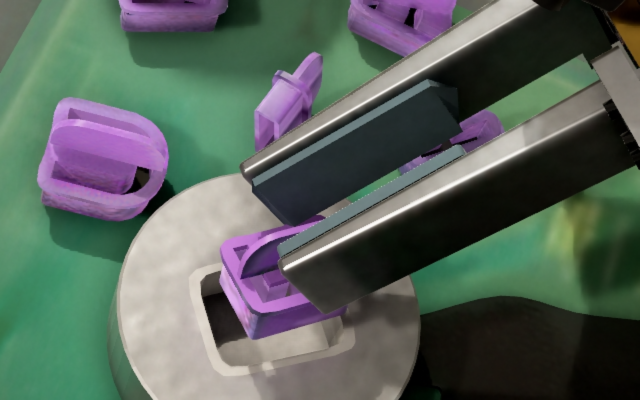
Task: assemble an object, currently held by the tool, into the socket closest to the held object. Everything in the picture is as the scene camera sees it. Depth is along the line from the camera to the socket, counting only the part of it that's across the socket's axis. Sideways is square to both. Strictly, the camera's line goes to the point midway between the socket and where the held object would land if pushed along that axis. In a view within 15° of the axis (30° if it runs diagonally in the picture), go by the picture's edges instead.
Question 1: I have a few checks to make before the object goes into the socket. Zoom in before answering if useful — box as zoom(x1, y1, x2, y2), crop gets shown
zoom(160, 90, 470, 400)
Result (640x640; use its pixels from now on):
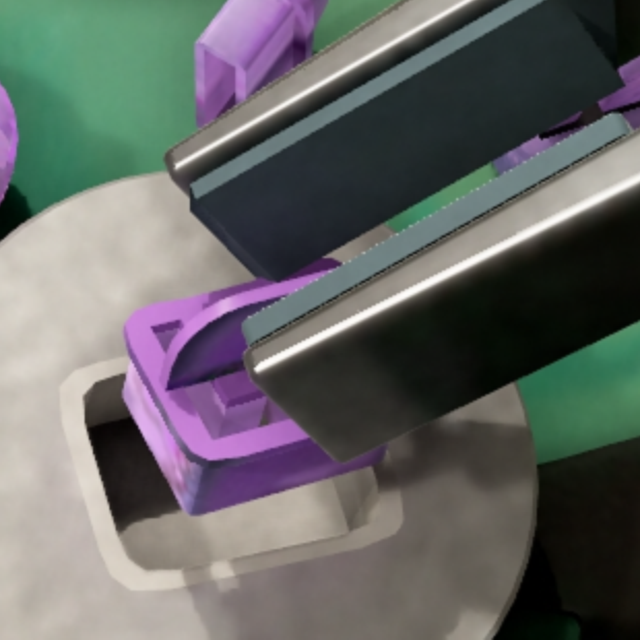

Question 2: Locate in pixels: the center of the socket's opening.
(231,451)

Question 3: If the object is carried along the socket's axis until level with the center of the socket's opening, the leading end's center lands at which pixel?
(237,452)

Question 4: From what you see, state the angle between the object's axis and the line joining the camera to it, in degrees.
39°

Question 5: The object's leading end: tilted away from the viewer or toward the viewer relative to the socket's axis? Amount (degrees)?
Toward, 12°

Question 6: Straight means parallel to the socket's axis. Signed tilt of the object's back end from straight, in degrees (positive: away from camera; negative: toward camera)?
+12°

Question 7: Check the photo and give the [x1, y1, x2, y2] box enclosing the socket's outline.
[71, 328, 390, 580]

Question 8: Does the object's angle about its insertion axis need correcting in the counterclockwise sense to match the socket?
No.

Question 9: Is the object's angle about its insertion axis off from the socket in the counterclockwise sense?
Yes.

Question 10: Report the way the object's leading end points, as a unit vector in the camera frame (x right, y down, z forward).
[-0.19, 0.64, 0.74]

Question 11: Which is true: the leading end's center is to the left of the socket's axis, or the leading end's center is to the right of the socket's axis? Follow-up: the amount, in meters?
Right, 0.0007 m

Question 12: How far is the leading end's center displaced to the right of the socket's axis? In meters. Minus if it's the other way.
+0.0007

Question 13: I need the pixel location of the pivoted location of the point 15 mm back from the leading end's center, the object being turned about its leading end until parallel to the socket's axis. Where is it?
(282,364)

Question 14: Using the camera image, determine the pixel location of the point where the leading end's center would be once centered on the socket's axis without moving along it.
(245,422)

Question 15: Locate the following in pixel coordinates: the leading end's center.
(252,422)

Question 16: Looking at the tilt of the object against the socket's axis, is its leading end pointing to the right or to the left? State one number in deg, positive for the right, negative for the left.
+7

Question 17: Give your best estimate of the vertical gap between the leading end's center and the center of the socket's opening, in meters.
0.0080 m

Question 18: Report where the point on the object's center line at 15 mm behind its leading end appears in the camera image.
(278,335)

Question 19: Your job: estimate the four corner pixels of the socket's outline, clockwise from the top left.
(71,378), (326,328), (390,524), (130,580)

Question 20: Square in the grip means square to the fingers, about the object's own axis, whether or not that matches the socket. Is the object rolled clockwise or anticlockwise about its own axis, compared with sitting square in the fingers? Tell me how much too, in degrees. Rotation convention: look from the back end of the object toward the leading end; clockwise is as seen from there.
Anticlockwise, 7°

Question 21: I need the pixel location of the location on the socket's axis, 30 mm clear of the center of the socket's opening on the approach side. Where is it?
(289,335)
